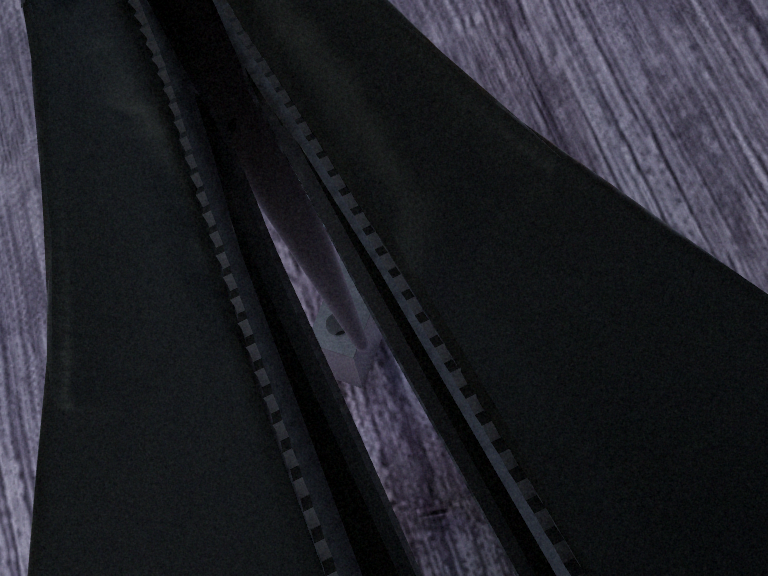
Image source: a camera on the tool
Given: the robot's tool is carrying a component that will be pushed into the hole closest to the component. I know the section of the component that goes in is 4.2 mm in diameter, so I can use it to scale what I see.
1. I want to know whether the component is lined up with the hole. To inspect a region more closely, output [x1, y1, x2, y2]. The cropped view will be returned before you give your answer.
[280, 270, 420, 410]
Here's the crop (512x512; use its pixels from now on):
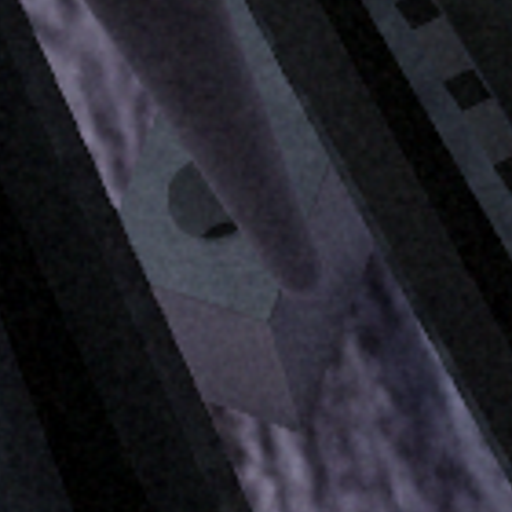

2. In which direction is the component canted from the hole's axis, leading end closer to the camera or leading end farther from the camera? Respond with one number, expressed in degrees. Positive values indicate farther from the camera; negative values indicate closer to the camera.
9

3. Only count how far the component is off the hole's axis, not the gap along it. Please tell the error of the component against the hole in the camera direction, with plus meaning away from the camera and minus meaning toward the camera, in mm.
-9.2 mm

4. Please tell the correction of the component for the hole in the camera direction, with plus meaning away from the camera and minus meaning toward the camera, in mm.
+9.2 mm

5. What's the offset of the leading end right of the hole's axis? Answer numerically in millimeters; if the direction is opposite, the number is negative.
5.2

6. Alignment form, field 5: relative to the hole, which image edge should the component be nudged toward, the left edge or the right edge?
Left edge
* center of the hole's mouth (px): [210, 197]
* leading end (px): [304, 282]
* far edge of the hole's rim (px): [199, 157]
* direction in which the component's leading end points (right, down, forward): [0.05, 0.21, 0.98]

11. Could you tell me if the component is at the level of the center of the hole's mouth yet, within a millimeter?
yes
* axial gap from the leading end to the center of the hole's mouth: 0.5 mm
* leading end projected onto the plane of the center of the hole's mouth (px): [305, 284]
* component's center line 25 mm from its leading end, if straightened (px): [276, 175]
